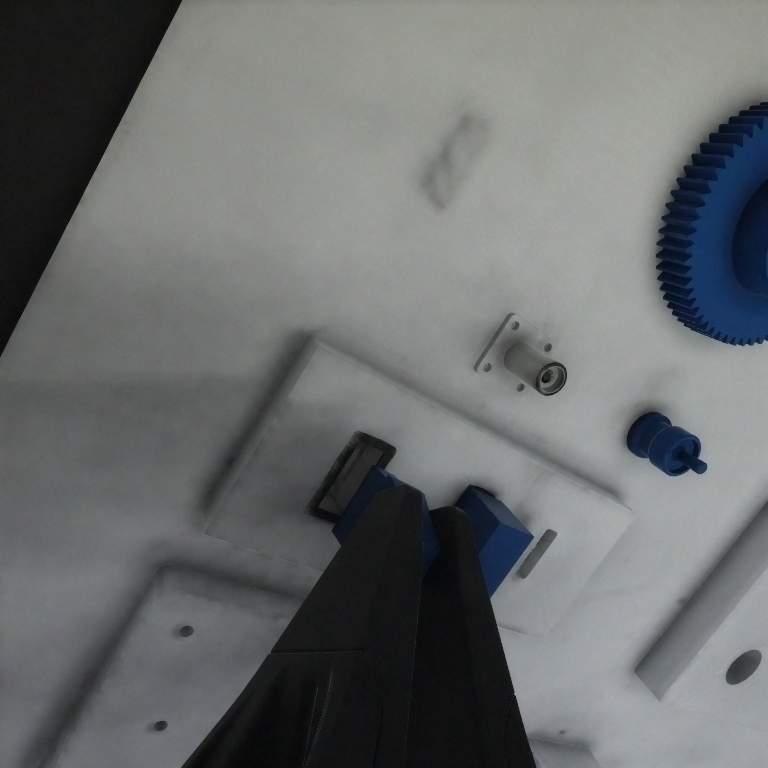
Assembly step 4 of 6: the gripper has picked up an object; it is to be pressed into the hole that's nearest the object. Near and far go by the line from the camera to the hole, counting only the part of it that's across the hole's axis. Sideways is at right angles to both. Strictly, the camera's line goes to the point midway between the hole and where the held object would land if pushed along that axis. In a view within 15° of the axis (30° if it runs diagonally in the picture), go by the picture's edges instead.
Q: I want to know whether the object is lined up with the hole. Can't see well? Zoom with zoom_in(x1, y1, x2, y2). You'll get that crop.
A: zoom_in(300, 430, 470, 600)
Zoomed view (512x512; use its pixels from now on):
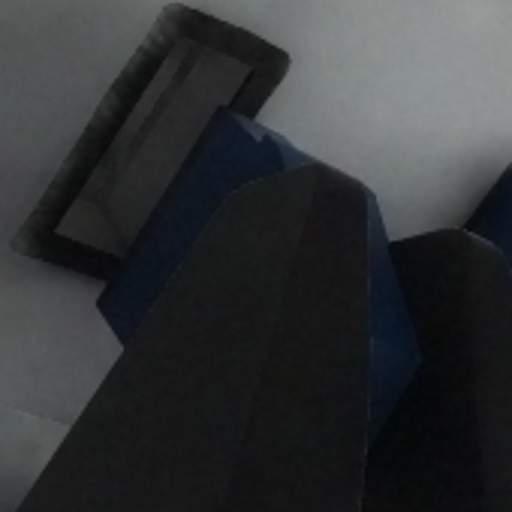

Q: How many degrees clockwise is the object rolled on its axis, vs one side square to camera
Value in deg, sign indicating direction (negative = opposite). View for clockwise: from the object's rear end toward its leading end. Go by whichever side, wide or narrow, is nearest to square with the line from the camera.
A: -22

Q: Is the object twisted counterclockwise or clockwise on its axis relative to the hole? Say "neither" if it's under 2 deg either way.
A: Clockwise

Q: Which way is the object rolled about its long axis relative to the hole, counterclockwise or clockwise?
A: Clockwise

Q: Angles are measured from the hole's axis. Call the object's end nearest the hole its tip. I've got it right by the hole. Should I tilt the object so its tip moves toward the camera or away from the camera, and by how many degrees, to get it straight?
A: Tip toward the camera, 4°

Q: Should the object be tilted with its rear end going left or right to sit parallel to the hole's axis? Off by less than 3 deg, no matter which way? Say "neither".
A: Left

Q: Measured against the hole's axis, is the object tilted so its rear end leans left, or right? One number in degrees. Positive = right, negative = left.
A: 6

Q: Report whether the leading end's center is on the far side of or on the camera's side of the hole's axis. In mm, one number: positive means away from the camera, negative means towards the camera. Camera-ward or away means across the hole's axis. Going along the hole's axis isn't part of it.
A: 4.2

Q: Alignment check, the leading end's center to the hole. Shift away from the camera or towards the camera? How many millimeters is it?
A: 4.2 mm towards
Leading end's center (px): (189, 219)
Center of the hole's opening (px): (154, 152)
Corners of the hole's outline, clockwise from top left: (180, 33), (258, 69), (130, 265), (50, 236)
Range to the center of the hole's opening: 14.3 cm
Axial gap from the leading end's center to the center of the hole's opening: 4.1 mm
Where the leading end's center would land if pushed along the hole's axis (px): (174, 191)
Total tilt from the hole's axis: 7 deg
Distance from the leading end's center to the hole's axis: 4.2 mm
